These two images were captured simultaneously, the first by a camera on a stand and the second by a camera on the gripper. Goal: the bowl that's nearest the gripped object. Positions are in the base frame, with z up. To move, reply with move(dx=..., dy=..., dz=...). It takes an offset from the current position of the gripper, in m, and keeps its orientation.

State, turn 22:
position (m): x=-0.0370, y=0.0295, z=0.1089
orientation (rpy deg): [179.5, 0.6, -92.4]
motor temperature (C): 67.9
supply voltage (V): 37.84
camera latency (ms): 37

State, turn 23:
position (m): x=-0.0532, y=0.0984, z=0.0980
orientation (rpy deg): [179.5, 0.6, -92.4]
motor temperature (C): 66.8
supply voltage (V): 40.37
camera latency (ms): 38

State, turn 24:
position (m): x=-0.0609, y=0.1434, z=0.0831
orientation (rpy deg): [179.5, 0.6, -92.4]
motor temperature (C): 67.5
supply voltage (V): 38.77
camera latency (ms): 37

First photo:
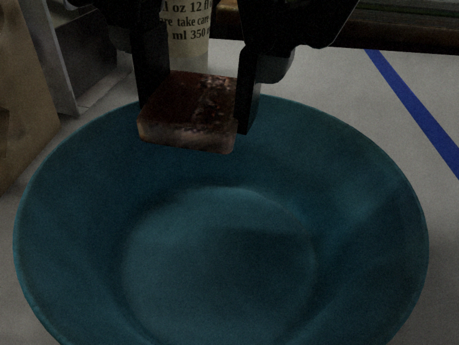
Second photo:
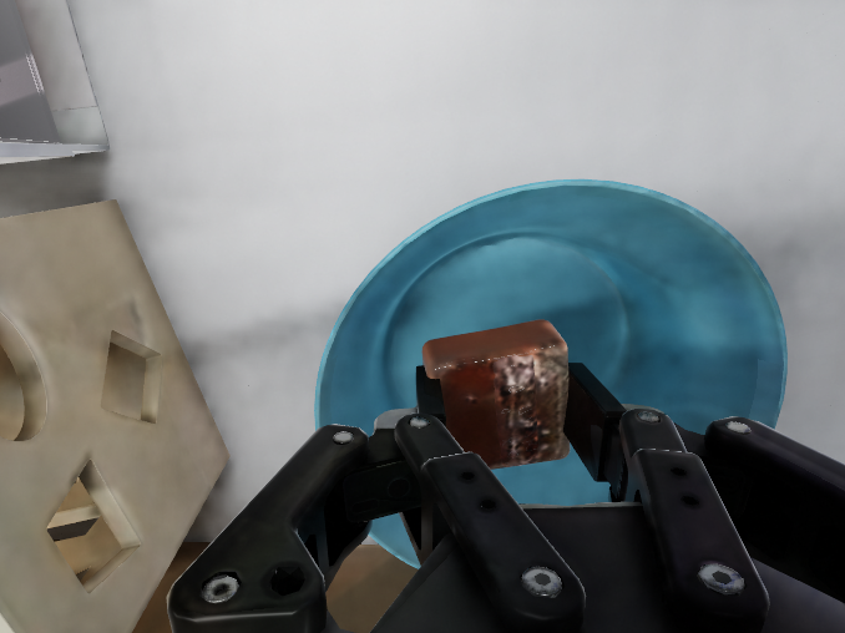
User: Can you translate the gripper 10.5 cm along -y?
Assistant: move(dx=0.0000, dy=-0.1050, dz=0.0000)
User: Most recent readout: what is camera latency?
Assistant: 37 ms
